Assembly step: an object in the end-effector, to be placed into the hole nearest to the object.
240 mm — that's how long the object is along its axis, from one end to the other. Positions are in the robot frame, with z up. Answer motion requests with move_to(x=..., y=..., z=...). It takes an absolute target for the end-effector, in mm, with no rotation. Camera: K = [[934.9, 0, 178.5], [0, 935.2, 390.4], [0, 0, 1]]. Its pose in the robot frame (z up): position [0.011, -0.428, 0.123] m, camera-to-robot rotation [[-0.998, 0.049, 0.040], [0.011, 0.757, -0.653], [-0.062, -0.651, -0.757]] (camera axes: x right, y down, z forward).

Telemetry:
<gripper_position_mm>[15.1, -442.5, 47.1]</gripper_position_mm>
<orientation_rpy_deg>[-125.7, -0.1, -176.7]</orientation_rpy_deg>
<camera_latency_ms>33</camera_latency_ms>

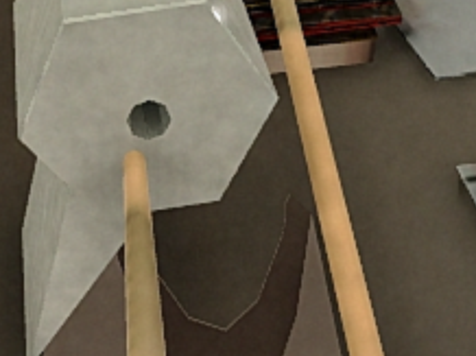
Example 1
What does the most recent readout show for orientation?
[-125.7, -0.1, -176.7]
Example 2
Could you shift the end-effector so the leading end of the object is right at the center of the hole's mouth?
move_to(x=12.5, y=-444.3, z=51.7)
